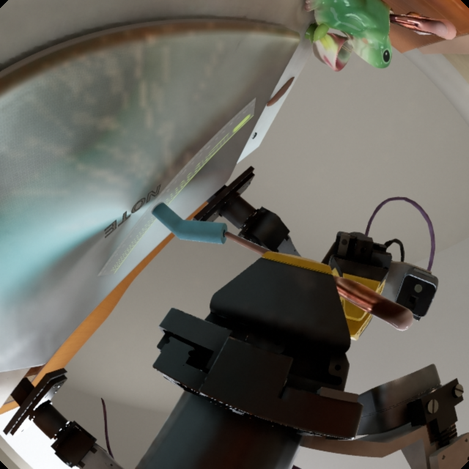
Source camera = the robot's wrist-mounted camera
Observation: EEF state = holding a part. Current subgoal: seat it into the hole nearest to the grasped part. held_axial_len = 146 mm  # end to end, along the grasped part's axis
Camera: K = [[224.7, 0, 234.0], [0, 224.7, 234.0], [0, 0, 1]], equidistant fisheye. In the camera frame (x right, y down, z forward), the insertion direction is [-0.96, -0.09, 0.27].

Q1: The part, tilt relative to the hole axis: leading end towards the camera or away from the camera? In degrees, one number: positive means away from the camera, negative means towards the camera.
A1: 17
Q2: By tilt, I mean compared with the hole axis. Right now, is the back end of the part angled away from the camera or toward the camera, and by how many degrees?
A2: Toward the camera, 17 degrees
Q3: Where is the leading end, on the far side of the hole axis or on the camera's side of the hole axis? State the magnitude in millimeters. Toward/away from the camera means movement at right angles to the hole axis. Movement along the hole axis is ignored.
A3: Can't tell exactly from this view: probably between 11 mm to the camera's side and 0 mm. A closer look or another angle would help.
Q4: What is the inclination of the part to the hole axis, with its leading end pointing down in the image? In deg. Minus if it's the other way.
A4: -18
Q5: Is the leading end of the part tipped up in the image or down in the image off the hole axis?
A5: up
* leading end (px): (225, 233)
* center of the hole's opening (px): (224, 233)
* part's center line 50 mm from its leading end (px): (280, 262)
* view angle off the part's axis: 57°
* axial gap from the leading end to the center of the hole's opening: 1 mm
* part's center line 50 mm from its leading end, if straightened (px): (290, 239)
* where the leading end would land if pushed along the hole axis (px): (223, 233)
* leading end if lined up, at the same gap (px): (225, 233)
